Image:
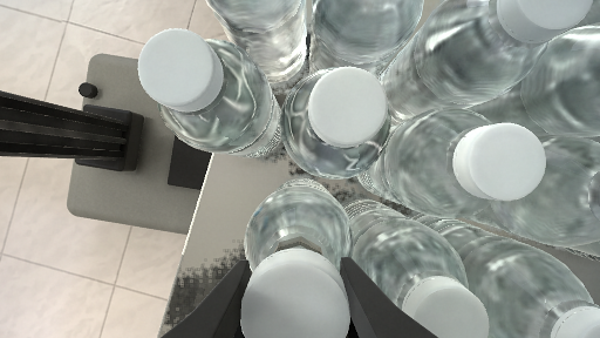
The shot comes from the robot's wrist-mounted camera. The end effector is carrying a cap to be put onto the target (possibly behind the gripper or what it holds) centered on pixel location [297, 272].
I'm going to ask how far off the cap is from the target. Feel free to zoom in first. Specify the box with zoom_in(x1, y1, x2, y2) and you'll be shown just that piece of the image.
zoom_in(190, 148, 380, 338)
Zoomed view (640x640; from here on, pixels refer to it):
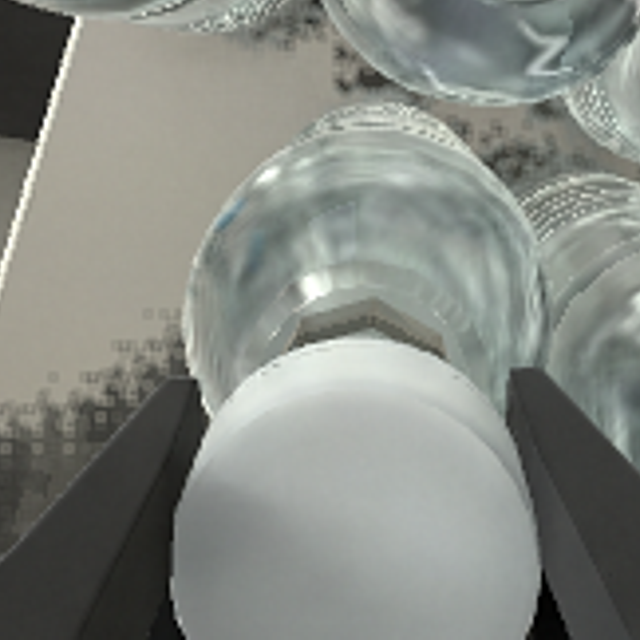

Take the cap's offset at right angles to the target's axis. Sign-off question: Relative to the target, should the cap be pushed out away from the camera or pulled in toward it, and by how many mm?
Out away from the camera, 2 mm

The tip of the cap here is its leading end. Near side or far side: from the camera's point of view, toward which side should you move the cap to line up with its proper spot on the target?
Far side
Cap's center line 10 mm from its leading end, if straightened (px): (355, 545)
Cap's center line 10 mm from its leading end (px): (355, 549)
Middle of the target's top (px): (361, 419)

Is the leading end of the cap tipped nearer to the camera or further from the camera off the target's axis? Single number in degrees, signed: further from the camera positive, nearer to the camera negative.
-2
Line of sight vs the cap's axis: 21°
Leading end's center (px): (358, 501)
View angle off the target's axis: 16°
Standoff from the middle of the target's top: 30 mm
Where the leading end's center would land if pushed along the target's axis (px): (365, 406)
